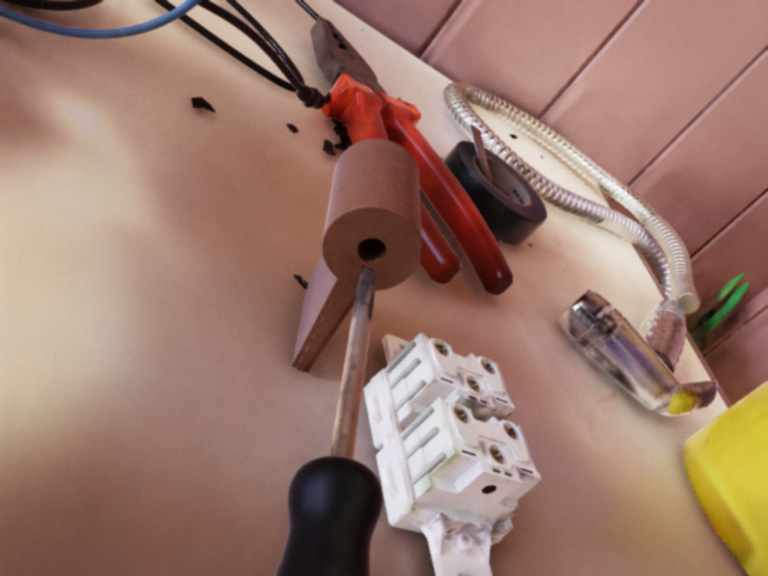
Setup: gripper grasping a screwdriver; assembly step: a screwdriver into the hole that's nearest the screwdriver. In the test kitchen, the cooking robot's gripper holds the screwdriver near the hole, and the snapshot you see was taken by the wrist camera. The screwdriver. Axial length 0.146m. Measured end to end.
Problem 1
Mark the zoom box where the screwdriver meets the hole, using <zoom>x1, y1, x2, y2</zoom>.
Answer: <zoom>290, 220, 430, 360</zoom>
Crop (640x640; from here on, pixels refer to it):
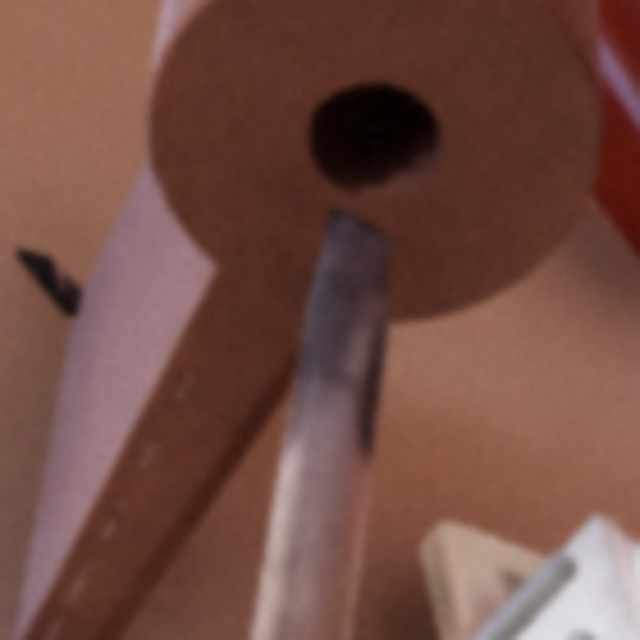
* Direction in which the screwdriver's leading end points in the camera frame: [0.08, -0.66, 0.75]
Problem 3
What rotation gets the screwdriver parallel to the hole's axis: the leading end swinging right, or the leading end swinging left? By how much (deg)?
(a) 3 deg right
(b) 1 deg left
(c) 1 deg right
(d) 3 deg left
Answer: d
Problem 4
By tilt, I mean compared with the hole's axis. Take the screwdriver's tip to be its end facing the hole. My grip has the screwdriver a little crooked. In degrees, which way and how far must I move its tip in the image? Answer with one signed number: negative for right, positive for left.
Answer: 3°
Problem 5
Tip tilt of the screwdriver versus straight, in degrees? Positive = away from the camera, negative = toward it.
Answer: -7°
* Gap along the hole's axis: 8 mm
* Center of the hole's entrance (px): (374, 140)
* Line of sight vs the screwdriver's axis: 40 deg
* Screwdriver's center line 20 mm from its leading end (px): (326, 468)
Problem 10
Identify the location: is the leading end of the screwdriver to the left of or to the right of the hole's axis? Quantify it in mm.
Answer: 0 mm
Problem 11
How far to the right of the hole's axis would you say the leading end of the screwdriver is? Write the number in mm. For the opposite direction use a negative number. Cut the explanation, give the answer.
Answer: 0
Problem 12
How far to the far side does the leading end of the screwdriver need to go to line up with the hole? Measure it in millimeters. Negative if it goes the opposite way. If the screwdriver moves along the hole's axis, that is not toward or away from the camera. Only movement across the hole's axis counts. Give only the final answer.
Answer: 0
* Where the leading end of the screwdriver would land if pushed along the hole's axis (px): (367, 146)
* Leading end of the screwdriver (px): (362, 224)
